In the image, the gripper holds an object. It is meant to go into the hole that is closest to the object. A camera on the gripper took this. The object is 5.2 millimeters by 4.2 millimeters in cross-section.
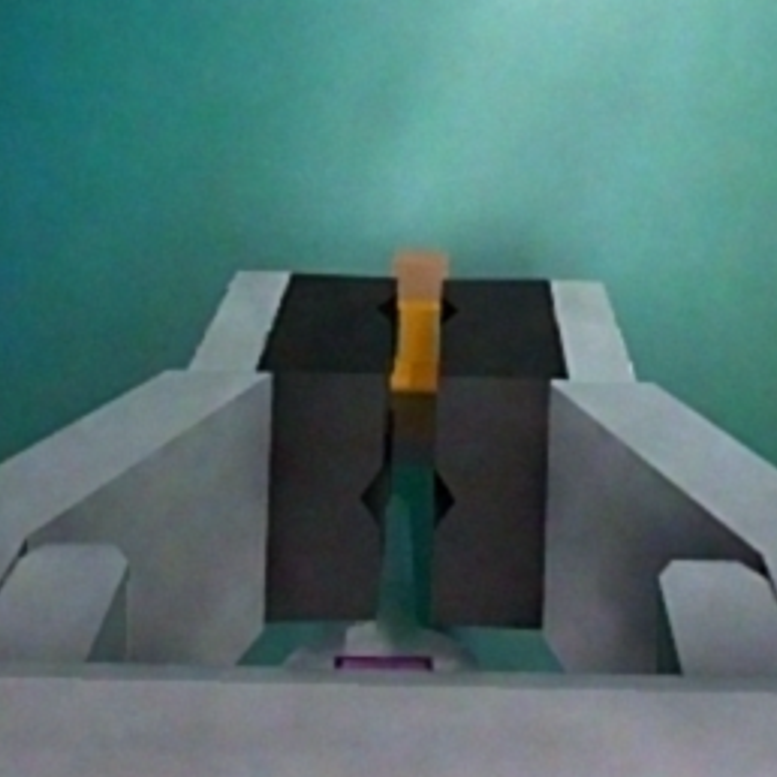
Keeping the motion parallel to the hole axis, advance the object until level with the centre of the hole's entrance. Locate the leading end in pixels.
x=407, y=617
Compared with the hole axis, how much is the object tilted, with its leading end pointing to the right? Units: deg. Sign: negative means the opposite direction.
1
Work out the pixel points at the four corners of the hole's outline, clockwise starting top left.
x=342, y=660, x=425, y=661, x=425, y=704, x=336, y=703
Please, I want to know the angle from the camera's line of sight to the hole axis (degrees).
65
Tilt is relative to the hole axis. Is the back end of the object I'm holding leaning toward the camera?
Yes.
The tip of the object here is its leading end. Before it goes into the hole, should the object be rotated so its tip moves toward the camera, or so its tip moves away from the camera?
It should be rotated so its tip moves toward the camera.
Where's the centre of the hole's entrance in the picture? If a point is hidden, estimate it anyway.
x=382, y=681
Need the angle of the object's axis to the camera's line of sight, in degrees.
51
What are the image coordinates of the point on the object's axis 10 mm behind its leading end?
x=418, y=340
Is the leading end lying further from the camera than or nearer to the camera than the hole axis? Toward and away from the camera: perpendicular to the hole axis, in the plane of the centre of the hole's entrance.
further
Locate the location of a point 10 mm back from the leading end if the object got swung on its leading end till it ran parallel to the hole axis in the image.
x=420, y=321
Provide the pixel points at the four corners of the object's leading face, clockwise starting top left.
x=387, y=429, x=444, y=431, x=443, y=468, x=383, y=466
